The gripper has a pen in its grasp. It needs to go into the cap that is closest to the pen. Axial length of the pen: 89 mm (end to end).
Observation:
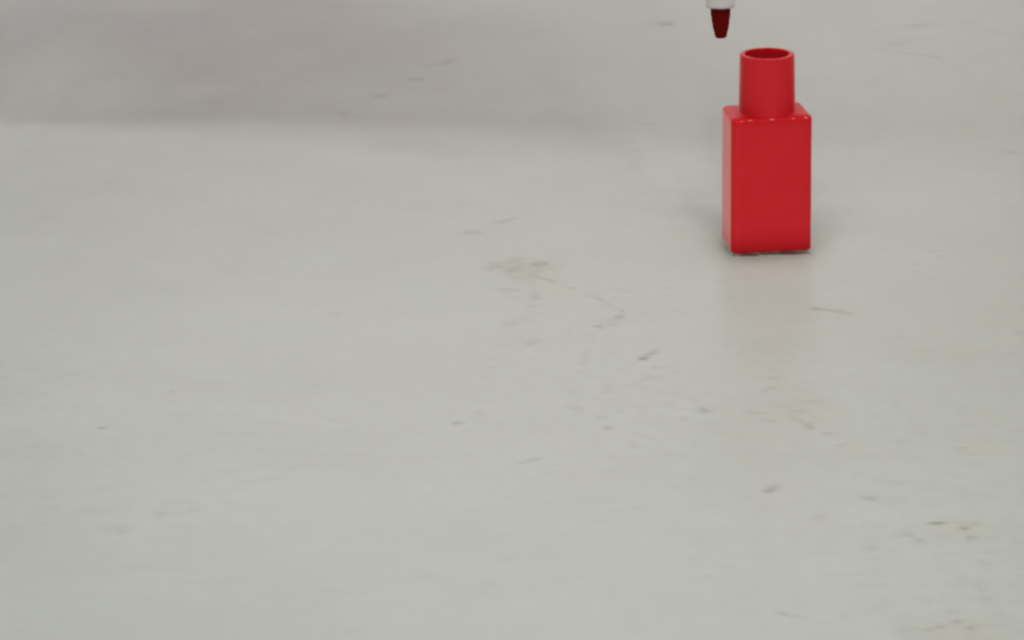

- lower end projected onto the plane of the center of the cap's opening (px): (720, 59)
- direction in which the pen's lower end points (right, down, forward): [0.03, 0.96, 0.28]
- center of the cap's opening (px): (767, 53)

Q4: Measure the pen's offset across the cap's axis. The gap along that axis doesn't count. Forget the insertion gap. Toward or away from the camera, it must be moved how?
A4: Away from the camera

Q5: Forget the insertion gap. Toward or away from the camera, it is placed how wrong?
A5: Too much toward the camera
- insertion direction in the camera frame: [0.02, 0.96, 0.29]
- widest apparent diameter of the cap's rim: 44 px
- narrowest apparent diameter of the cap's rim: 10 px
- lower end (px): (720, 37)

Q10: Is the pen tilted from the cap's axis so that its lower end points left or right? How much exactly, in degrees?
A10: right, 1°
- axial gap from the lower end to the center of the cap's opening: 4 mm
